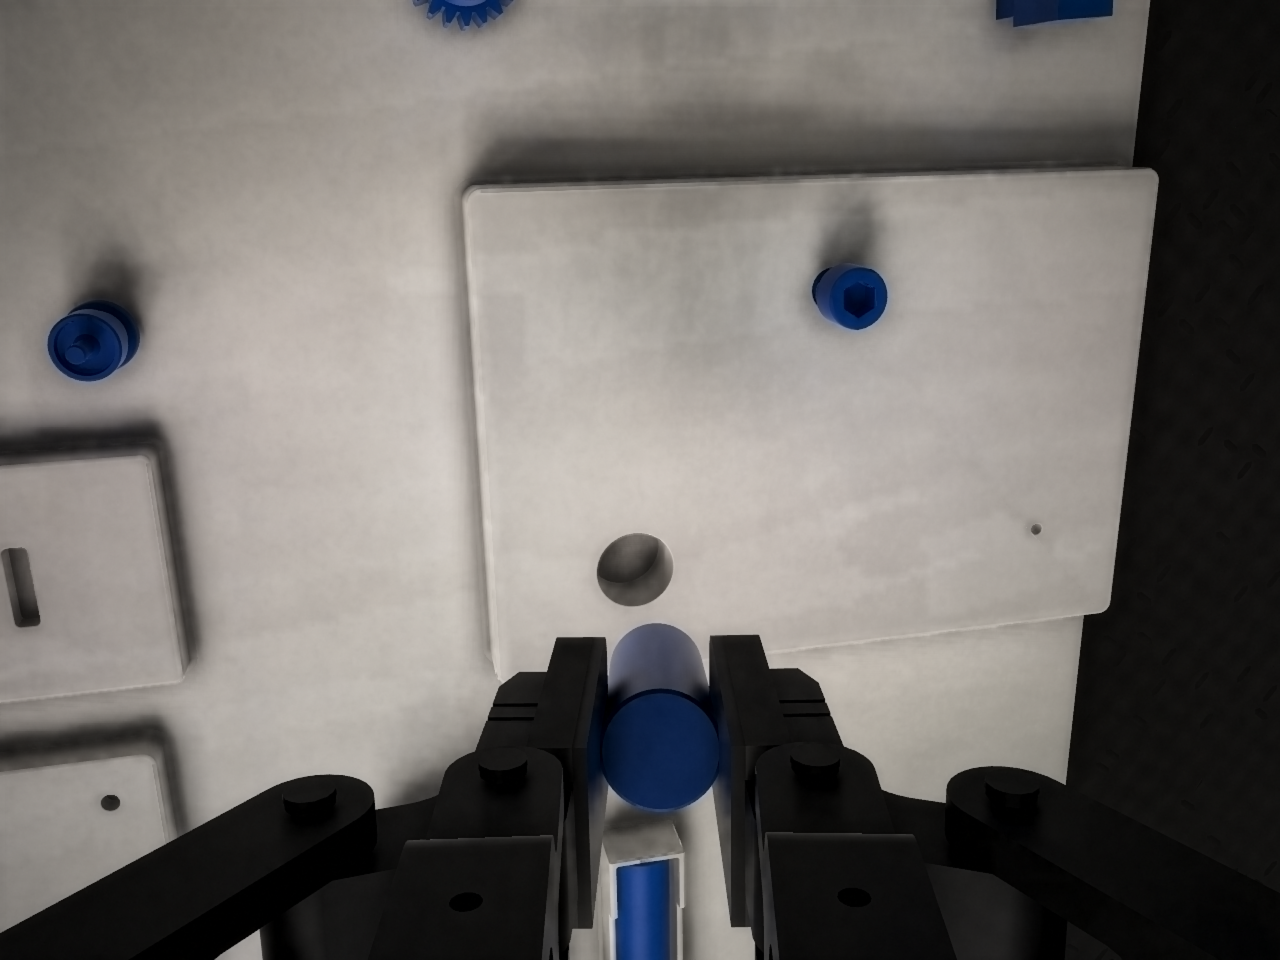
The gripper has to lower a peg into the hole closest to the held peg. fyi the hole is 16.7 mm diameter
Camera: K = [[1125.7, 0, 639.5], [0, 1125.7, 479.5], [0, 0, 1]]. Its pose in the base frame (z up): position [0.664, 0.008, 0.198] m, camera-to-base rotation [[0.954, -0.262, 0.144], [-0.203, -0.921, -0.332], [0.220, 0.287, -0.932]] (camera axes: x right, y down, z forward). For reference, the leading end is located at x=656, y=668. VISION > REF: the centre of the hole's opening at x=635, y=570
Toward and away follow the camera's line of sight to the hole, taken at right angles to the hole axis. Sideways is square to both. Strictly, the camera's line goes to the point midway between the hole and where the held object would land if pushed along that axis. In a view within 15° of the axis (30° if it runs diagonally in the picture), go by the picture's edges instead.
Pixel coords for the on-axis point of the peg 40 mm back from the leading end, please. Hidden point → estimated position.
x=659, y=732
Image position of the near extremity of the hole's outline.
x=618, y=538
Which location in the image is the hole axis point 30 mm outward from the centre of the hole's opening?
x=669, y=626
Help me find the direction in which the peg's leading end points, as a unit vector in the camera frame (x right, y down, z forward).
[0.00, -0.04, 1.00]
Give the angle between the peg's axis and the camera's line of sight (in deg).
12.1 degrees
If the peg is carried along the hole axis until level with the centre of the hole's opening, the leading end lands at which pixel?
x=596, y=555
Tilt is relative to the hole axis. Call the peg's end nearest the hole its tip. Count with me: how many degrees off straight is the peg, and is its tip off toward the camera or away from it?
18.9 degrees, away from the camera.
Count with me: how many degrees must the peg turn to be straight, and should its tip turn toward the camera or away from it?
18.9 degrees, toward the camera.
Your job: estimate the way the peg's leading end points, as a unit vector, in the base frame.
[0.16, -0.29, -0.94]
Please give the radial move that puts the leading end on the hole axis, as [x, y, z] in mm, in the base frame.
[7.5, -5.7, 0.0]
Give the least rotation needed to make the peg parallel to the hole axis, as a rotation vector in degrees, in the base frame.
[17, 9, 0]
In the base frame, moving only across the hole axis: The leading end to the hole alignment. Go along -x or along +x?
+x
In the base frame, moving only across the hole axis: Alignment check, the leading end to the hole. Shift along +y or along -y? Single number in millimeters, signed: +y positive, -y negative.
-5.7
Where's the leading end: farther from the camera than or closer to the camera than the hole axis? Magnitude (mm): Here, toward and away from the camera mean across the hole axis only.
Closer, 7.4 mm
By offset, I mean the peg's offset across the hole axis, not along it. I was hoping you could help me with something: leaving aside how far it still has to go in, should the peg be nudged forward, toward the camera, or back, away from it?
back
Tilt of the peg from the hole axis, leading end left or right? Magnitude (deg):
Right, 4.5 degrees
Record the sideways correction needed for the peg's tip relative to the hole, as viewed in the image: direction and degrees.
Left, 4.5°
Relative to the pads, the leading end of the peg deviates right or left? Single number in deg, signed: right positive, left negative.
-0.7
